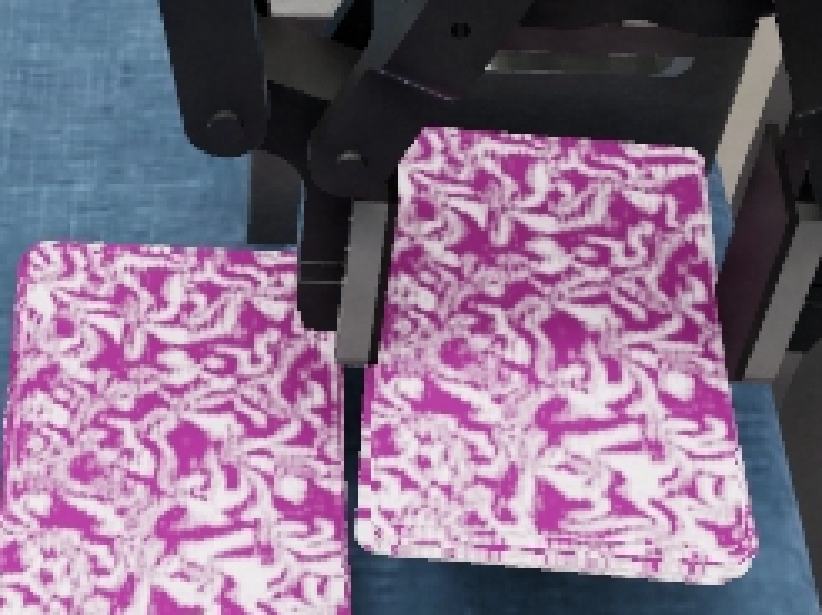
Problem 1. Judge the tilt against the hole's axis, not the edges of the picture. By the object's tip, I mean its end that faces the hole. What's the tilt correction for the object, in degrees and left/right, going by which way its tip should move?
2° left
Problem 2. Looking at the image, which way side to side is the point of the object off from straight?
Right
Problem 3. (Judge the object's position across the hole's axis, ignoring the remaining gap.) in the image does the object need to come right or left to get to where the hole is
left
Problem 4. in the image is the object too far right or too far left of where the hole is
too far right
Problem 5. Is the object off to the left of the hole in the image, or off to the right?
It's off to the right.
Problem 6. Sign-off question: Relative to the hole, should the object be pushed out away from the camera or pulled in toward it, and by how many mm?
In toward the camera, 11.3 mm
